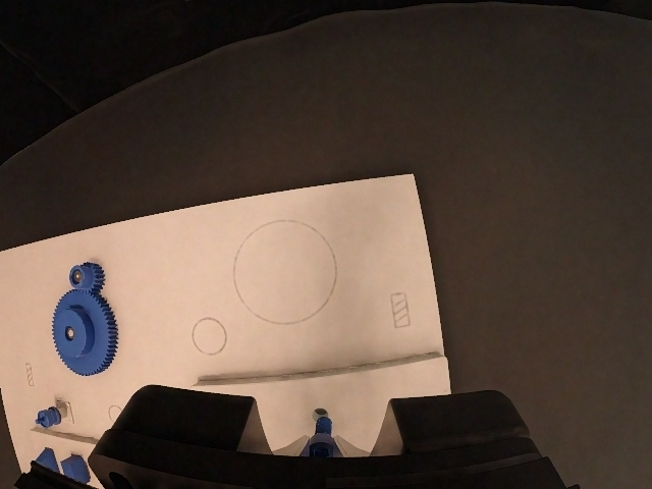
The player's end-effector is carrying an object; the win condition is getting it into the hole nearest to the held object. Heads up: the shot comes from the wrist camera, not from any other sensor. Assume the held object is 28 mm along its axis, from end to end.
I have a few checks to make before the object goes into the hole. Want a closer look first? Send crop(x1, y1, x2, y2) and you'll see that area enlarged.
crop(270, 379, 380, 489)
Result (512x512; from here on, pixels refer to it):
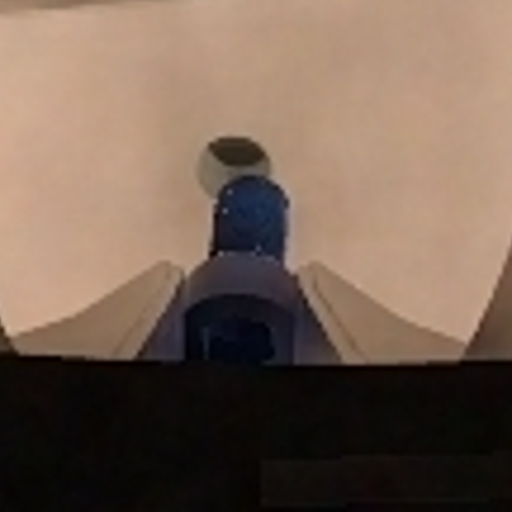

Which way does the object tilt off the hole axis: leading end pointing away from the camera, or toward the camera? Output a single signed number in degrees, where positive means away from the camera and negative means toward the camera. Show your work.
If it were straight, the object would be seen about 21° from end-on
It's seen about 31° from end-on
Its tail end leans 31 - 21 = 10° away from the camera, so its leading end points toward the camera
Answer: -10
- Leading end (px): (252, 202)
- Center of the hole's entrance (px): (233, 170)
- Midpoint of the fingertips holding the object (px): (233, 295)
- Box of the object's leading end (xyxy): [215, 172, 289, 232]
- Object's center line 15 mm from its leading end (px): (244, 272)
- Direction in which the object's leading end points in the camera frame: [0.05, -0.02, 1.00]
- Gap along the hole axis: 8.8 mm
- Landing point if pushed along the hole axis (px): (255, 177)
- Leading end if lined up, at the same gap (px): (229, 195)
